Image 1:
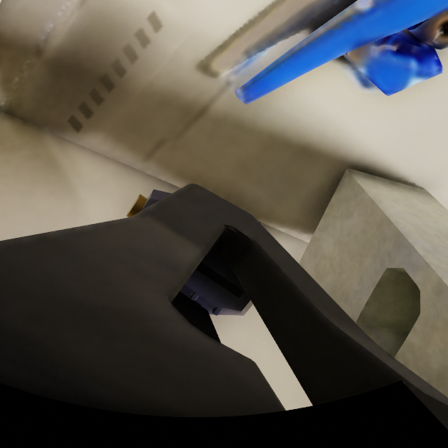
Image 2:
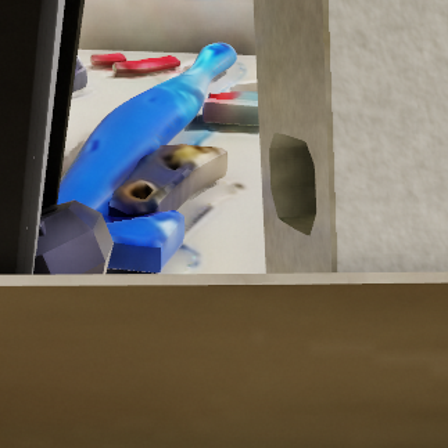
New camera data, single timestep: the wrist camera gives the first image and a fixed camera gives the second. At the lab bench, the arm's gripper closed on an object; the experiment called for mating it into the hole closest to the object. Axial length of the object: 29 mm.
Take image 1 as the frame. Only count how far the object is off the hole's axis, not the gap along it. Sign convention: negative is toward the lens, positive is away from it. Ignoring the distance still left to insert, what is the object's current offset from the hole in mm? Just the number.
5
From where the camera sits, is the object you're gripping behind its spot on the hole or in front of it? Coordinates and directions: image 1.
Behind
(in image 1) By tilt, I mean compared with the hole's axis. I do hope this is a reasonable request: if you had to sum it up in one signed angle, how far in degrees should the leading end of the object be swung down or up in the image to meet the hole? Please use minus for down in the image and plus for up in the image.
+21°
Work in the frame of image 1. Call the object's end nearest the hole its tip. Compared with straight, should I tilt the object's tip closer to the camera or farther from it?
Farther from the camera.
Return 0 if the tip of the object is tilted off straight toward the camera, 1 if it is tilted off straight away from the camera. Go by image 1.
0
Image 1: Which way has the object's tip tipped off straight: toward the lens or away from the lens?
Toward the lens, by 7°.
